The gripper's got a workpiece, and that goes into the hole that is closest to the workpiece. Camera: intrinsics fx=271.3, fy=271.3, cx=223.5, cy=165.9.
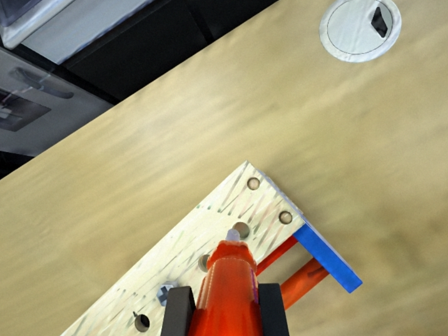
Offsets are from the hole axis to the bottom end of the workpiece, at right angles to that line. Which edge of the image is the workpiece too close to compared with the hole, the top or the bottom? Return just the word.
top
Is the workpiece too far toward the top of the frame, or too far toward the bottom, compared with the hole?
Too far toward the top
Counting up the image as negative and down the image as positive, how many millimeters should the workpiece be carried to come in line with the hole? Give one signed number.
+2.6 mm
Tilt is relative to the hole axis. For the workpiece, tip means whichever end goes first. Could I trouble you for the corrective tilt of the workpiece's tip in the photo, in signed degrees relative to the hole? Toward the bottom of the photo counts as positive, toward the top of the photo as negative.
+9.6°
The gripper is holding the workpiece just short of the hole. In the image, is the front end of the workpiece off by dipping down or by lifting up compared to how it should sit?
up
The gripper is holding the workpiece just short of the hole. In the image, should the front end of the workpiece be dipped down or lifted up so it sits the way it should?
down
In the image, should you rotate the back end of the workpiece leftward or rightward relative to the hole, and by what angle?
Leftward, 12.5°
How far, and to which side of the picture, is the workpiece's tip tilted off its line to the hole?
12.5° to the left
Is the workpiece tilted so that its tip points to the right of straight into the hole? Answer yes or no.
no
